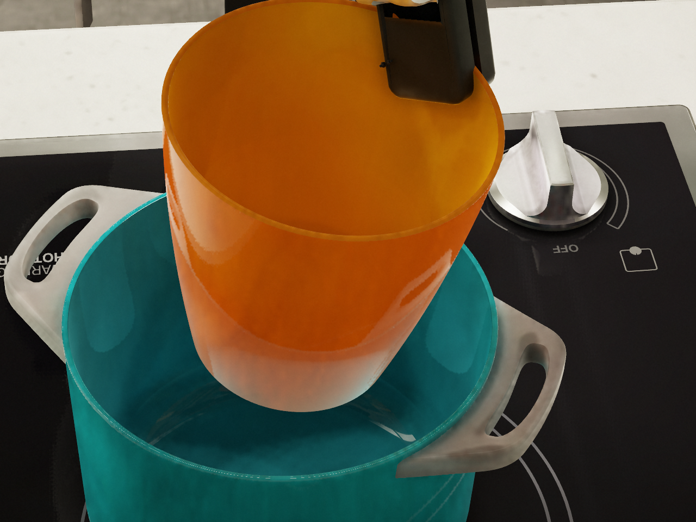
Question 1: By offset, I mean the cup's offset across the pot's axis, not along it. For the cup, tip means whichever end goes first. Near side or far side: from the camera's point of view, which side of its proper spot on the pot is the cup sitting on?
Near side
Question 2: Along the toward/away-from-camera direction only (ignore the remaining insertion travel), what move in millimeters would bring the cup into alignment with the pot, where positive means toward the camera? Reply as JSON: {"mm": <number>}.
{"mm": -13.5}
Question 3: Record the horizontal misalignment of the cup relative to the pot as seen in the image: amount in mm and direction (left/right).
2.9 mm right
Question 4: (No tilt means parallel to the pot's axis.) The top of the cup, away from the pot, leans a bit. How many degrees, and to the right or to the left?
6° to the right
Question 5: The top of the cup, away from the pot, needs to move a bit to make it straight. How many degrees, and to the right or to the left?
6° to the left
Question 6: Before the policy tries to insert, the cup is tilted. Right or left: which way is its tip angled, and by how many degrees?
Left, 6 degrees
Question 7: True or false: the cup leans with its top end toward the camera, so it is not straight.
True
